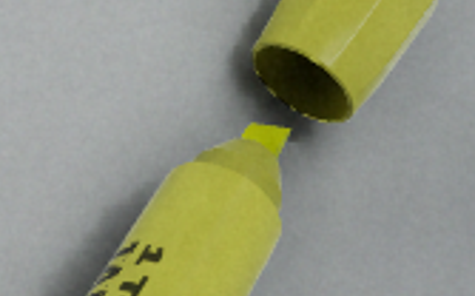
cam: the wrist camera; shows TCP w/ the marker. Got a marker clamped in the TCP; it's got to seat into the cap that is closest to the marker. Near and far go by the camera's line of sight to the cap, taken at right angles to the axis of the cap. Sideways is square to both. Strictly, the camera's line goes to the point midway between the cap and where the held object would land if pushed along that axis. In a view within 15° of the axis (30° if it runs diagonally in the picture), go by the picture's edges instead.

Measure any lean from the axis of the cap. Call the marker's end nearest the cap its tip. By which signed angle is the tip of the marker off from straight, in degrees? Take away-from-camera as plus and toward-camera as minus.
+14°
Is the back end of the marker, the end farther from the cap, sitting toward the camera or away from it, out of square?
Toward the camera
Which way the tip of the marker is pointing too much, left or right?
It points too much to the left.
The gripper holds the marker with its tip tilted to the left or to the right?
The tip is tilted to the left.
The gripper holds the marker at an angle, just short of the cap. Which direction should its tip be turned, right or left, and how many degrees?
Right, 4 degrees
